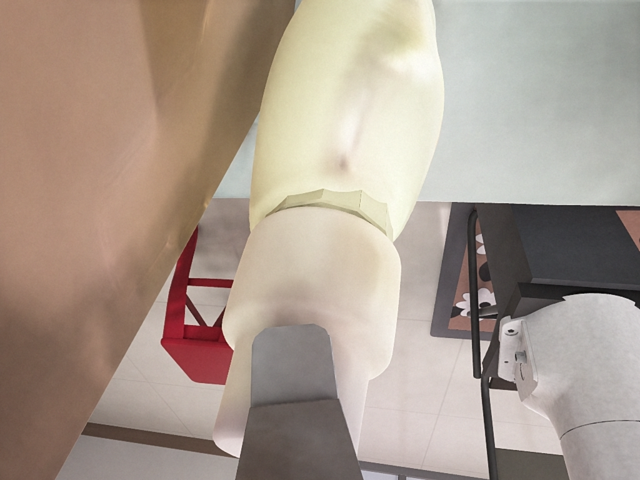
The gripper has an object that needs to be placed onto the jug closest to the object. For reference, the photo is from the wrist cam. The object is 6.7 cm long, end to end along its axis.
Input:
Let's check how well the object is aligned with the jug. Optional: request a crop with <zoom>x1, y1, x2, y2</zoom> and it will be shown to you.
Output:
<zoom>160, 110, 400, 350</zoom>
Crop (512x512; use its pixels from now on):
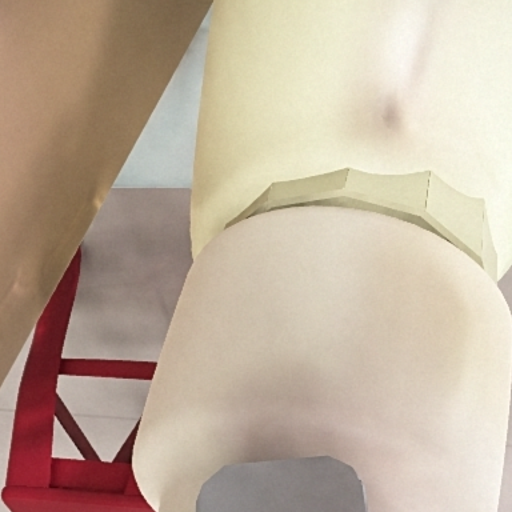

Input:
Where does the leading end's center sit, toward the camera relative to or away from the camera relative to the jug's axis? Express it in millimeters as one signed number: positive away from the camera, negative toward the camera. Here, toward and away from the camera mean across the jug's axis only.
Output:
+0.2

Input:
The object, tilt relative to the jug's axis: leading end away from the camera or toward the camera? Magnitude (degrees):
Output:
Toward, 5°

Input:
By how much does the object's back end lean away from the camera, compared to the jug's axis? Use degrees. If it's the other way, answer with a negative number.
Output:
+5
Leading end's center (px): [347, 320]
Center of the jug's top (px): [350, 302]
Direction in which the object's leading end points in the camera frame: [0.17, -0.75, 0.64]
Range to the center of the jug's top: 14.9 cm
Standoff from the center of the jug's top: 4.4 mm
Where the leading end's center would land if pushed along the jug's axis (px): [351, 303]
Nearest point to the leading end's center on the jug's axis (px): [347, 319]
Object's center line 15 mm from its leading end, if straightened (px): [334, 387]
